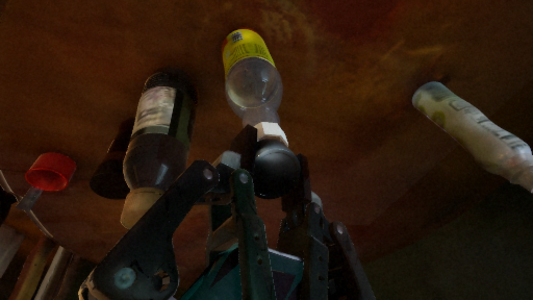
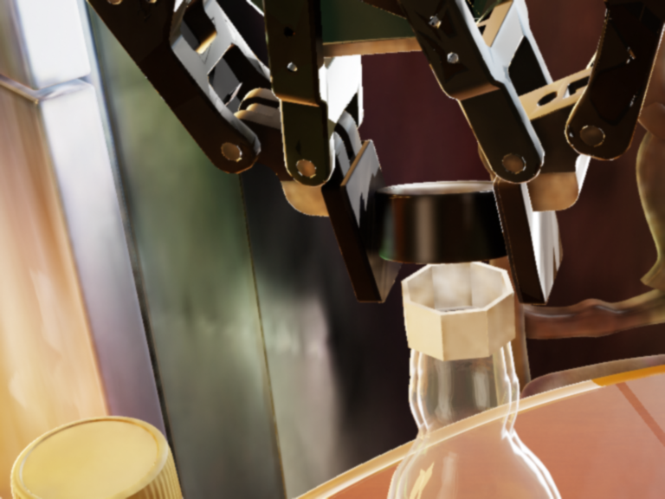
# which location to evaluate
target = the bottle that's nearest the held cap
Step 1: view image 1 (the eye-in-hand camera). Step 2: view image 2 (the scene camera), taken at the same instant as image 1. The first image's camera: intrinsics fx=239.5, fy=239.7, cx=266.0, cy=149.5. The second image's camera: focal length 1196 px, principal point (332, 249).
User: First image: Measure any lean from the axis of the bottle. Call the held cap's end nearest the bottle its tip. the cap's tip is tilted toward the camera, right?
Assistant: no
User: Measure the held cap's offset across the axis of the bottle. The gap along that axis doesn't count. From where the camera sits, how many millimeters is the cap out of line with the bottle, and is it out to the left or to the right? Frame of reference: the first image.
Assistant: 2.9 mm, to the left
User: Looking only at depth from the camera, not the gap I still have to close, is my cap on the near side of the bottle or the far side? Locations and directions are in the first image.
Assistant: It's on the far side.
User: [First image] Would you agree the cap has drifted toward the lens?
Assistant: No
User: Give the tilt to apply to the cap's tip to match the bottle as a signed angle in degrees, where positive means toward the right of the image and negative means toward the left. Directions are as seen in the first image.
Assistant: +10°
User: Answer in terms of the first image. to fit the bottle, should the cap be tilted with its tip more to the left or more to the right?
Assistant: right
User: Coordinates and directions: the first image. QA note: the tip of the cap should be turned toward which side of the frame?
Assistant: Right
